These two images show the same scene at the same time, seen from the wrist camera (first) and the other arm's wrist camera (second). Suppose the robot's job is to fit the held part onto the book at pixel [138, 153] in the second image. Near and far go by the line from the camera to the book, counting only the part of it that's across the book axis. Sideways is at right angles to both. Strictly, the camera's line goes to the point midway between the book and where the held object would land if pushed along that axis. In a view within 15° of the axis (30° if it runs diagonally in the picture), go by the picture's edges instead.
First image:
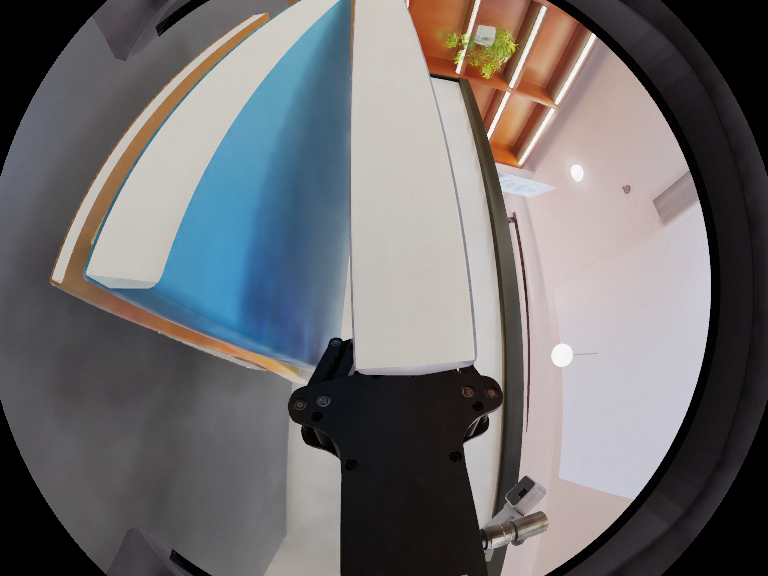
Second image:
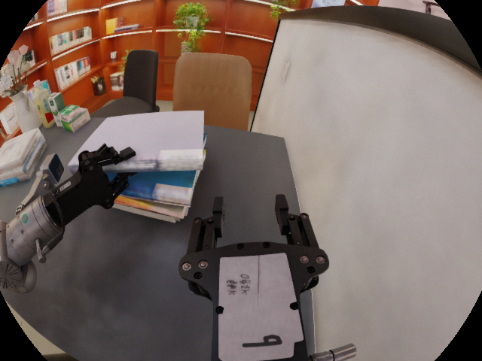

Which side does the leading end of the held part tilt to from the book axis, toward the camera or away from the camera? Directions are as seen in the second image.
Toward

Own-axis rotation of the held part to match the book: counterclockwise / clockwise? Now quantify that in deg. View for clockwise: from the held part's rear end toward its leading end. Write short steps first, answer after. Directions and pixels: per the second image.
Across its leading end, its midline runs from (92, 146) to (203, 139)
Matched to the book, that would run from (97, 141) to (202, 144)
So it's rolled about 9° counterclockwise
So: Clockwise, 9°

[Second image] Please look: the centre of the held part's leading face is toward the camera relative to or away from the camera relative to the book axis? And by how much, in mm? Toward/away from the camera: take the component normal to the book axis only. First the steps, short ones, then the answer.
The second image: leading end at (142, 141), book at (138, 153)
The first image: leading end at (365, 213), book at (334, 224)
Let g be the gap along the axis, d the offset away from the second image's camera, and s the offset to the right in the second image
s ≈ 11.7 mm
In the second image it looks 18.8 mm out along the axis: 0.78 g + 0.63 d - 0.01 s = 18.8
In the first image it looks -8.6 mm across the axis (down is positive): -1.0 d - 0.01 s = -8.6
Solving: g = 17.4 mm, d = 8.5 mm
So: Away, 8.5 mm

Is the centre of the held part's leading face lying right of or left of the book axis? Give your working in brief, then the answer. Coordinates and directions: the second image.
Leading end at (142, 141), book at (138, 153)
Gap along the axis ≈ 17.5 mm
Pushed straight on, it lands at (144, 149)
Its miss has a component of 6.1 px right
Scale that way ≈ 0.52 px/mm
Offset = 6.1 / 0.52 = 11.7 mm
So: Right

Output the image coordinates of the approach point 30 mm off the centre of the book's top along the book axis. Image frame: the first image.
(384, 228)

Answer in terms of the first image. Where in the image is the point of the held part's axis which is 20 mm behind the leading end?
(396, 212)

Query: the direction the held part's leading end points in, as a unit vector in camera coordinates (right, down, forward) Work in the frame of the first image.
[-1.00, 0.05, -0.03]

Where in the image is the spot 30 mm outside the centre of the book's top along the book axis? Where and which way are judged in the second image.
(135, 140)

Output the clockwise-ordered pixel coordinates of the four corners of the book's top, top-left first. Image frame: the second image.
(111, 125), (206, 133), (189, 200), (71, 180)

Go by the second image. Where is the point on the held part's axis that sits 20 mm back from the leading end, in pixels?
(140, 132)

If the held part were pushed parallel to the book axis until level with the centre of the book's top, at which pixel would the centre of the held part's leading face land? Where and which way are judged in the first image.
(338, 211)
